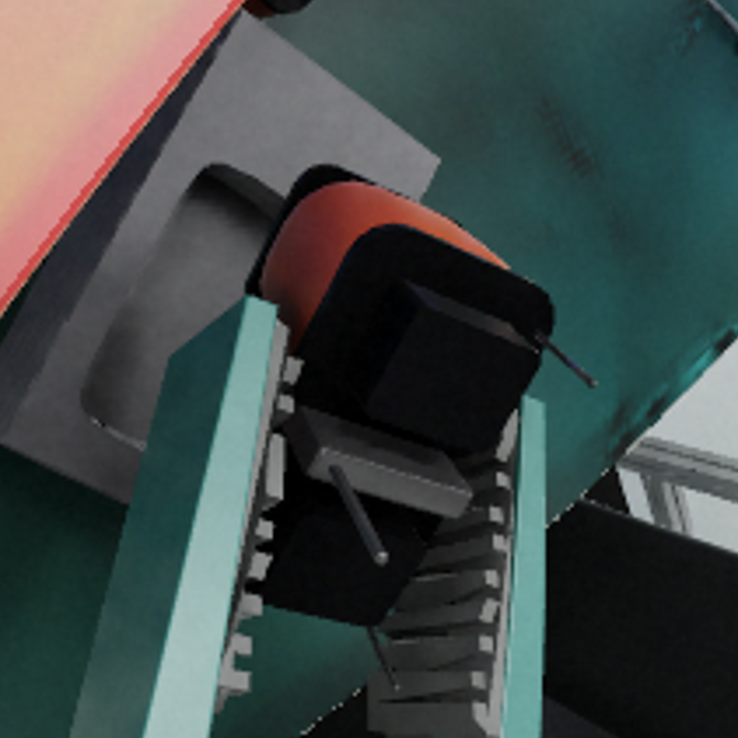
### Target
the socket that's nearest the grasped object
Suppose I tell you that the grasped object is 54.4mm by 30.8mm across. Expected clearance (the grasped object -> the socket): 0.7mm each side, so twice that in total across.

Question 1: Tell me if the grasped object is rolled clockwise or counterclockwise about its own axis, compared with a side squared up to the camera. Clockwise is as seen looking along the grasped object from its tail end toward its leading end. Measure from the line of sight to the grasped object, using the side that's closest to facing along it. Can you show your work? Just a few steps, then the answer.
Across its leading end, its midline runs from x=240, y=488 to x=396, y=191
Square to the camera, that would run from x=165, y=437 to x=463, y=256
So it's rolled about 35° counterclockwise
Answer: counterclockwise
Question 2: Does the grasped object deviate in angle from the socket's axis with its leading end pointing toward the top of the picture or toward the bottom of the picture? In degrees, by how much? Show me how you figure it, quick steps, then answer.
Leading end at x=315, y=348
50 mm back along its center line: x=434, y=544
If it were straight, that would be at x=546, y=413
The difference has a component of 155.7 px toward the bottom of the picture
At about 9.37 px/mm, that's 155.7 / 9.37 = 16.6 mm
Its tail end leans asin(16.6 / 50) = 19° that way, so its leading end points toward the top of the picture
Answer: up, 19°
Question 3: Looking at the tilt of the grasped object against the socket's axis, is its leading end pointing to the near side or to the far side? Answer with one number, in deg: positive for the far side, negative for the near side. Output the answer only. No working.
9
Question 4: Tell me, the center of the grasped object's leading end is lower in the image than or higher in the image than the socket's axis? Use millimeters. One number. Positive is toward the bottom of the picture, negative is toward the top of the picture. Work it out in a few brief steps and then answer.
Leading end at x=315, y=348, socket at x=206, y=317
Gap along the axis ≈ 41.2 mm
Pushed straight in, it lands at x=206, y=316
Its miss has a component of 0.6 px toward the top of the picture
Scale that way ≈ 5.3 px/mm
Offset = 0.6 / 5.3 = 0.1 mm
Answer: -0.1
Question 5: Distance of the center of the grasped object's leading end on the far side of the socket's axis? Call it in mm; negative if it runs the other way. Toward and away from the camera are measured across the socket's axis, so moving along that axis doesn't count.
-0.1
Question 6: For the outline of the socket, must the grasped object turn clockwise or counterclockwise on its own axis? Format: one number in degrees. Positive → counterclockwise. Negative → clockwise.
-10
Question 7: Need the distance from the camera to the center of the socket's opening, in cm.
18.0 cm
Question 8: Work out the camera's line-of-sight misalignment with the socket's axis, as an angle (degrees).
24°
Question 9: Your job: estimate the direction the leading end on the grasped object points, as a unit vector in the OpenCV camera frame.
[-0.21, -0.34, 0.92]
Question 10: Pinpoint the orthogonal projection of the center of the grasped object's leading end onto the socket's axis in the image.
x=315, y=348
